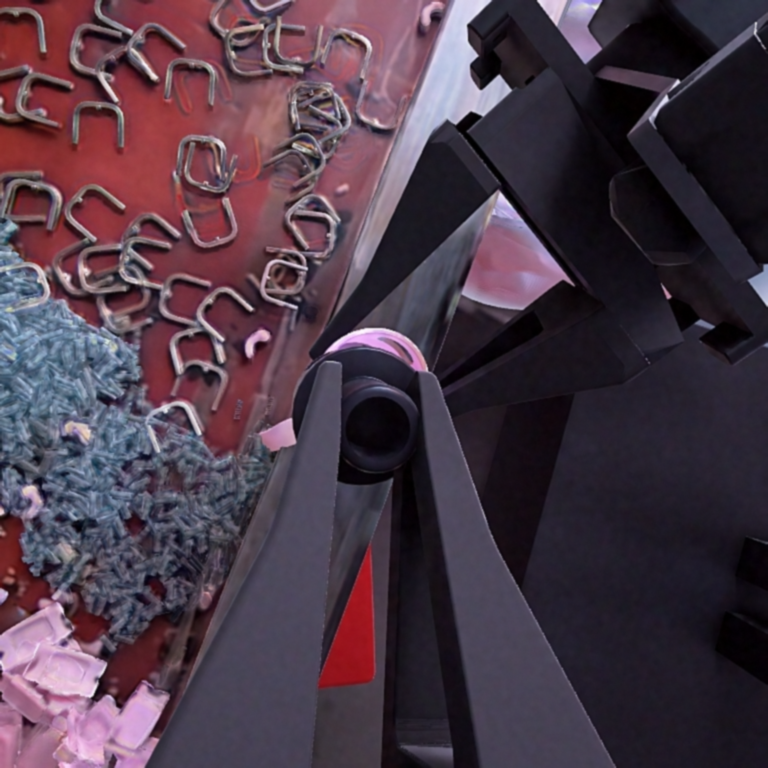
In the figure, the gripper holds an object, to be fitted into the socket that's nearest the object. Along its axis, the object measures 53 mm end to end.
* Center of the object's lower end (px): (348,404)
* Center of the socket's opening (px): (374,384)
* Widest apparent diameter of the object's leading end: 113 px
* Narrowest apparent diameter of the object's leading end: 111 px
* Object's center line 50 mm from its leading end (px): (375,427)
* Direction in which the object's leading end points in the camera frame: [-0.14, -0.04, 0.99]
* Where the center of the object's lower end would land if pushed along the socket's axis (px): (342,400)

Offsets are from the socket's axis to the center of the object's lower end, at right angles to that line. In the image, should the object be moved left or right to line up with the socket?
Right

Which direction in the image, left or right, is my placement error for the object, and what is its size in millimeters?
Left, 9 mm

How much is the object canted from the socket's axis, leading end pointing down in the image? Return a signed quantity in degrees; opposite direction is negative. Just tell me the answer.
-1

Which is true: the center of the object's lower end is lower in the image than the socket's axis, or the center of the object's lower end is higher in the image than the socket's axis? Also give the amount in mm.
Lower, 5 mm

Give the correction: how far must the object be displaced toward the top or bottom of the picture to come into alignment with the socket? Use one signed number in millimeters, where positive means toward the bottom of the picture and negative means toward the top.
-5 mm
